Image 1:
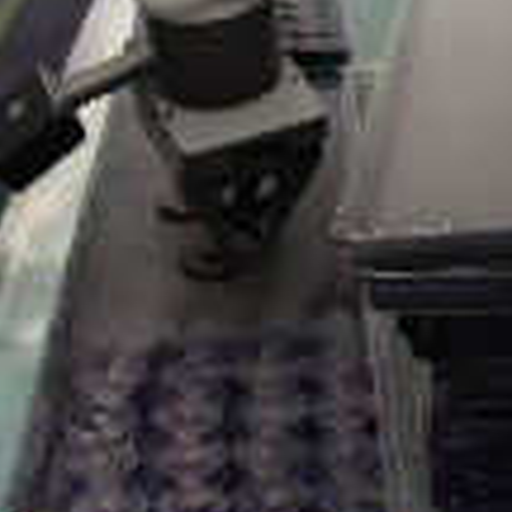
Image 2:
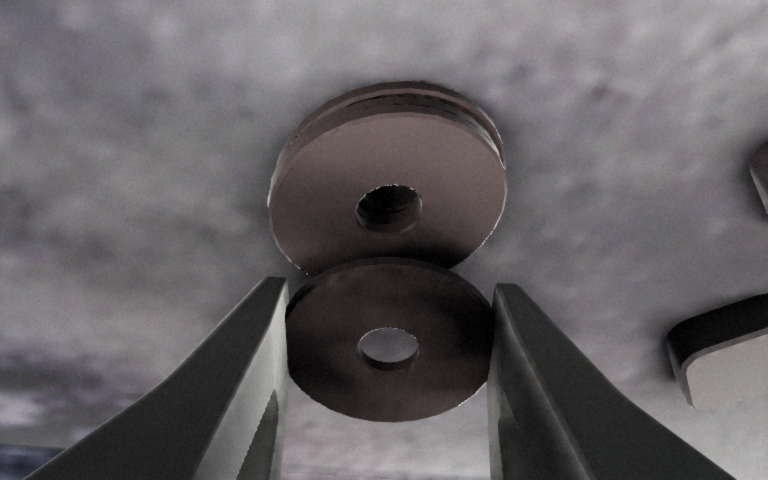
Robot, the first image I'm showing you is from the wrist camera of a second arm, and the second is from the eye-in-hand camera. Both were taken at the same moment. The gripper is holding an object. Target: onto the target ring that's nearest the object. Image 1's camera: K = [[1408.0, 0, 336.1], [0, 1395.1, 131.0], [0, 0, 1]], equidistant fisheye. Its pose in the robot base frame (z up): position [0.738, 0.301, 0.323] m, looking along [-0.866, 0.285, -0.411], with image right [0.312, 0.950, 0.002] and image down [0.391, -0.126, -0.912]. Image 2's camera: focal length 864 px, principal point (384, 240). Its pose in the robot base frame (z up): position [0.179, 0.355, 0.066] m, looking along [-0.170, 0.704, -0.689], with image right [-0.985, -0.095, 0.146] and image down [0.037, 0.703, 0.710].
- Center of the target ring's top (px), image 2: (389, 211)
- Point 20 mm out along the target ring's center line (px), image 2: (418, 341)
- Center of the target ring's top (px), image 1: (209, 257)

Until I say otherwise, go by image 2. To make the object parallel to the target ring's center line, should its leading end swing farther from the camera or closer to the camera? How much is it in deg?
Closer, 9°

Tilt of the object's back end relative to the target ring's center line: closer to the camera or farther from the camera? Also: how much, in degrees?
Closer, 9°

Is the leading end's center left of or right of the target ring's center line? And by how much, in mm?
Left, 3 mm

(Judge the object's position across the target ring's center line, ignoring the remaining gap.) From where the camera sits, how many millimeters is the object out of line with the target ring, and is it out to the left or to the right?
3 mm, to the left
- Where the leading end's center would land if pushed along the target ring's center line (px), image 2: (384, 313)

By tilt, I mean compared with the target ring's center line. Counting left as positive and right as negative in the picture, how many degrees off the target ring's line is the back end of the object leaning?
8°

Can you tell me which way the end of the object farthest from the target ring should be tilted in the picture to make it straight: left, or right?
Right
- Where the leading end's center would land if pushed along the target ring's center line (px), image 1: (247, 250)
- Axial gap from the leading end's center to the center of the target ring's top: 5 mm
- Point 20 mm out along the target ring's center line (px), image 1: (207, 221)
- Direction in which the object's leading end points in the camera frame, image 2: [0.02, -0.62, 0.79]
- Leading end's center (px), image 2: (389, 339)
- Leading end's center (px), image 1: (247, 242)

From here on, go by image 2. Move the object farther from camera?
No

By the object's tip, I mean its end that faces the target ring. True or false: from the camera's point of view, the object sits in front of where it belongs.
False

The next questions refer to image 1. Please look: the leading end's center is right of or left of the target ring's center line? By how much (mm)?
Right, 19 mm

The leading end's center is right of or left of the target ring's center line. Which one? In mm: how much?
Right, 19 mm
